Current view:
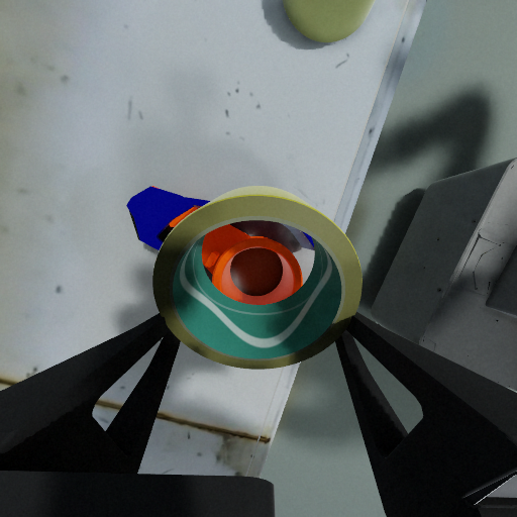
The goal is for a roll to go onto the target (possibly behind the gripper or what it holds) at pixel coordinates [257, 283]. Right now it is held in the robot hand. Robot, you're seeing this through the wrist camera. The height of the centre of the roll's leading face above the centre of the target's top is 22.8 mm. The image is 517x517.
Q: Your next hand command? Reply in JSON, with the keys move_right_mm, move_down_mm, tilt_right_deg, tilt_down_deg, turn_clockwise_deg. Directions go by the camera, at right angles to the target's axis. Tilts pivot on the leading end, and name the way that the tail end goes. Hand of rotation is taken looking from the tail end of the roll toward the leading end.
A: {"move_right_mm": 0.3, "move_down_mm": 22.6, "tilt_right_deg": 2, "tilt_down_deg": -18, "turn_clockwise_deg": 0}
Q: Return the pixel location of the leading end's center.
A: [258, 260]
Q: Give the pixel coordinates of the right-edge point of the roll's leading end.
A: [327, 260]
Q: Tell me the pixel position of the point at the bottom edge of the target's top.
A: [257, 326]
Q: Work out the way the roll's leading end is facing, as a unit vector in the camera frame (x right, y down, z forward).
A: [0.01, -0.42, 0.91]
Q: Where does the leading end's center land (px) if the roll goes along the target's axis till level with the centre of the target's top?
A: [257, 256]
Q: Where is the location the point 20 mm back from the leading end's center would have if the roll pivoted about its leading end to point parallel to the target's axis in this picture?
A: [258, 264]
